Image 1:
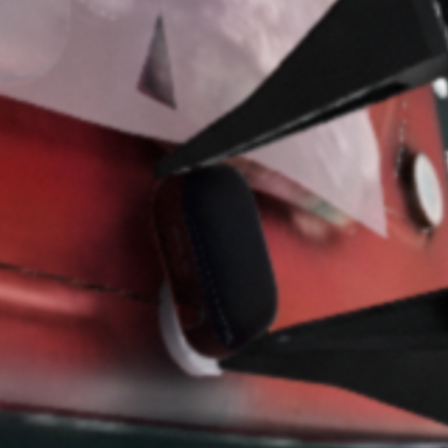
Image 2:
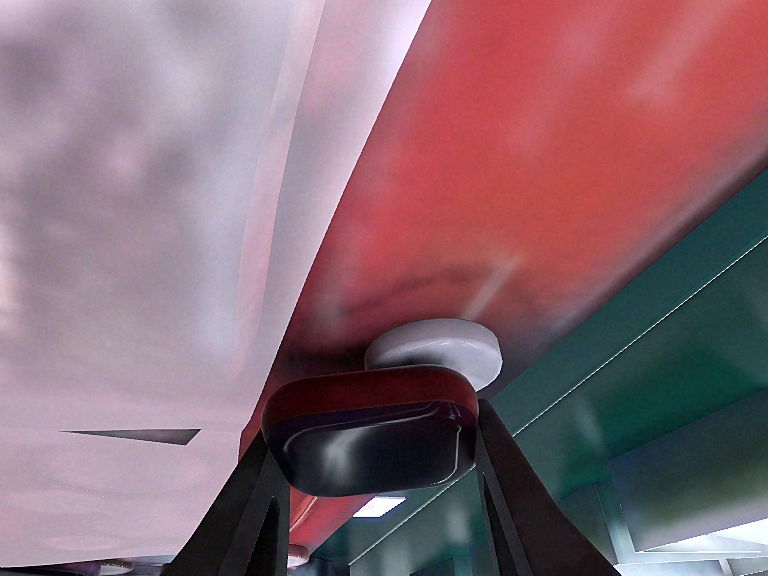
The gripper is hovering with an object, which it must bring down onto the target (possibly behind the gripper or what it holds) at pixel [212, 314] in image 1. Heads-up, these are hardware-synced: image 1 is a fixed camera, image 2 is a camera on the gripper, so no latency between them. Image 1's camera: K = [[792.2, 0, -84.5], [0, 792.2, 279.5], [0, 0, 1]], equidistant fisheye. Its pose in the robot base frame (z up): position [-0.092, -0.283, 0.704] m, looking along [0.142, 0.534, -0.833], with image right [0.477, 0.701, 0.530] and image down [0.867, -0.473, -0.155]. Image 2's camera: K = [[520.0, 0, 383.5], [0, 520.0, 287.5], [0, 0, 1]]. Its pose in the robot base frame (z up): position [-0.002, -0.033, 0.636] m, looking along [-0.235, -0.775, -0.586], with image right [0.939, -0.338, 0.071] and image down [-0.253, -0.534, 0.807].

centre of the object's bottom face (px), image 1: (197, 261)
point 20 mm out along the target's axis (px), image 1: (279, 303)
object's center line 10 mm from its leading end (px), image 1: (233, 253)
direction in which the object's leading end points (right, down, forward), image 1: [-0.63, 0.18, 0.76]
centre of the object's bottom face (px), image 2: (373, 411)
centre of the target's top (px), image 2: (434, 376)
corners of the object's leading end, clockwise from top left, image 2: (264, 375), (463, 353), (461, 439), (302, 456)
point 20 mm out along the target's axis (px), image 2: (447, 469)
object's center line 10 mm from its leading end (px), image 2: (375, 453)
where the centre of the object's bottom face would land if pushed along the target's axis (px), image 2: (372, 394)
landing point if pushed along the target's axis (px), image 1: (184, 264)

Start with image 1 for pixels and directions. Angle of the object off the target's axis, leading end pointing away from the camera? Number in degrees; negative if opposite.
-7

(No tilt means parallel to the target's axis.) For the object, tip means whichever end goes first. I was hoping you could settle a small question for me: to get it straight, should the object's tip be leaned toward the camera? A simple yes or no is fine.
No

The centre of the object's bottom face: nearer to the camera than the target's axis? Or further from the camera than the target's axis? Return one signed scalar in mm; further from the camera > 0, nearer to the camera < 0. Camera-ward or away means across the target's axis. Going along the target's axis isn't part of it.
-7.9

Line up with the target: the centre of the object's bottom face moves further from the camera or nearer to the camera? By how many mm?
further, 7.9 mm
